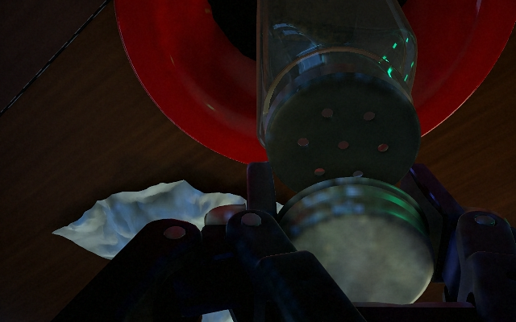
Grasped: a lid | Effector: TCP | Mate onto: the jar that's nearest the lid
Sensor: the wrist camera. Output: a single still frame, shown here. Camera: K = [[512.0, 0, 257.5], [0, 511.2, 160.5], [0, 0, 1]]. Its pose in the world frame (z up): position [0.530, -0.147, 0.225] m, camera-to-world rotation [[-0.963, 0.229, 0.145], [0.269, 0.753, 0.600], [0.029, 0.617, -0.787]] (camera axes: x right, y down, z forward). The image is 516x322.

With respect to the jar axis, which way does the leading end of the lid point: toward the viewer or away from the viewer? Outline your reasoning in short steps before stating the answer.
Leading end at (349, 240)
10 mm back along its center line: (354, 266)
If it were straight, that would be at (355, 267)
The difference has a component of 0.9 px toward the viewer
At about 2.38 px/mm, that's 0.9 / 2.38 = 0.4 mm
Its back end leans asin(0.4 / 10) = 2° that way, so its leading end points away from the viewer
Final answer: Away
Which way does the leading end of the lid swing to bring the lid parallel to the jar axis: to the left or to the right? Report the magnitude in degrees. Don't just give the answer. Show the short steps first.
Leading end at (349, 240)
10 mm back along its center line: (354, 266)
If it were straight, that would be at (355, 267)
The difference has a component of 0.3 px to the left
At about 3.71 px/mm, that's 0.3 / 3.71 = 0.1 mm
Its back end leans asin(0.1 / 10) = 1° that way, so its leading end points to the right
Final answer: 1° left
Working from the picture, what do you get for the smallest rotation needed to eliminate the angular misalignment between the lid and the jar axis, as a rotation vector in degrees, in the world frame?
[-2, -1, 0]
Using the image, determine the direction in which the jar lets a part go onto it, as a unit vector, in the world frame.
[0.00, 0.00, -1.00]
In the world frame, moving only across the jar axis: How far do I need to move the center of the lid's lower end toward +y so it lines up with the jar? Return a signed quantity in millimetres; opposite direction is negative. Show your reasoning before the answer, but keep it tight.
Move to the right ≈ 4.4 mm, along [-1.00, -0.01, 0.00]
Move away from the viewer ≈ -29.3 mm, along [-0.01, 1.00, 0.00]
y: 4.4 × -0.01 + -29.3 × 1.0 = -29.3 mm
Final answer: -29.3
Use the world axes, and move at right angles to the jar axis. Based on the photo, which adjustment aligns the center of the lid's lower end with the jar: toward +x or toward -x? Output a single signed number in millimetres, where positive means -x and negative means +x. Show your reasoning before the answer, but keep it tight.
Move to the right ≈ 4.4 mm, along [-1.00, -0.01, 0.00]
Move away from the viewer ≈ -29.3 mm, along [-0.01, 1.00, 0.00]
x: 4.4 × -1.0 + -29.3 × -0.01 = -4.1 mm
Final answer: 4.1
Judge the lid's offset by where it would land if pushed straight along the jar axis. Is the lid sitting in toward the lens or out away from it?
out
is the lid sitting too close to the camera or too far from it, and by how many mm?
too far from the camera, 29.3 mm
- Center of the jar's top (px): (343, 146)
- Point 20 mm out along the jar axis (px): (357, 198)
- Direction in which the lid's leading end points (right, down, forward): [-0.01, -0.59, 0.81]
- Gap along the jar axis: 5.7 mm
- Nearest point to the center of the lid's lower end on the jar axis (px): (346, 160)
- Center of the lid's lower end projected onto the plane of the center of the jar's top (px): (346, 226)
